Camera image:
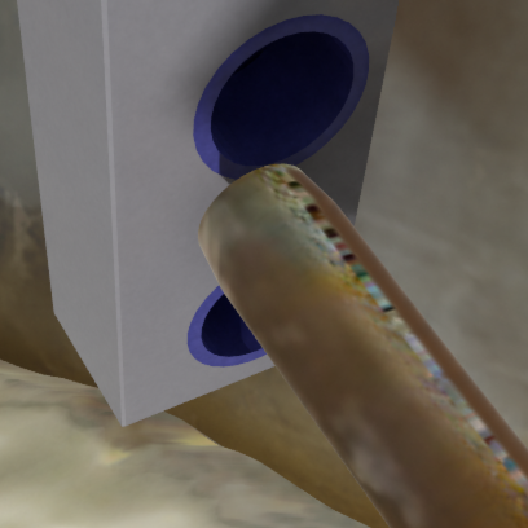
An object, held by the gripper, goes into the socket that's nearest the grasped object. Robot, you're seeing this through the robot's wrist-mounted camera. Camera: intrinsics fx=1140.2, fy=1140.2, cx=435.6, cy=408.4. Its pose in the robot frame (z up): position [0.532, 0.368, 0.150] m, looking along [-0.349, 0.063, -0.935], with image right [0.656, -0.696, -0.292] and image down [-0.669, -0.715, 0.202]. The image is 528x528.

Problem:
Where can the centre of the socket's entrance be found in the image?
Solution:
[284, 102]
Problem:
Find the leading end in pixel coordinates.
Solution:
[248, 205]
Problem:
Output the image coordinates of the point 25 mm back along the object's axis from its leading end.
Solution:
[318, 296]
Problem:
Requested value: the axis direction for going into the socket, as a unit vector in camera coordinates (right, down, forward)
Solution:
[-0.55, -0.74, 0.38]
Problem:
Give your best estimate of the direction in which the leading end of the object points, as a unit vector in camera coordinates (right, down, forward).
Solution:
[-0.58, -0.75, 0.33]
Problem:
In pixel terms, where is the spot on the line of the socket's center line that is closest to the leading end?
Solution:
[324, 152]
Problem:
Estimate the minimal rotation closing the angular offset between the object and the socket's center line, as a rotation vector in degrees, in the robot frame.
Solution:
[-3, 0, 0]
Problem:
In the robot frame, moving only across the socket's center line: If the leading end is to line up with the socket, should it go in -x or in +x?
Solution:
+x
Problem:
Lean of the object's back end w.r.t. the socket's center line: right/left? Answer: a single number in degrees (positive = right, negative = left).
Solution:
1
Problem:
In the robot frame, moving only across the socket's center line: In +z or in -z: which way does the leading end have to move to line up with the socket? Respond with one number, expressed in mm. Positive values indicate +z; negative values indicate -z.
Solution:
-7.1
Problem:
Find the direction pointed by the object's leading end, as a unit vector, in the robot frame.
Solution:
[0.00, 0.96, -0.29]
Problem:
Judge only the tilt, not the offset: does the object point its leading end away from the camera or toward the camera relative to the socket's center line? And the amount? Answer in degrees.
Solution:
toward, 3 deg
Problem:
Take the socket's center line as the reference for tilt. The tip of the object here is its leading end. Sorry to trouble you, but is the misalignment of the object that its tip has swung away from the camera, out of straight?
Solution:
No
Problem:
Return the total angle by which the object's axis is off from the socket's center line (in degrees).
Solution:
3 deg
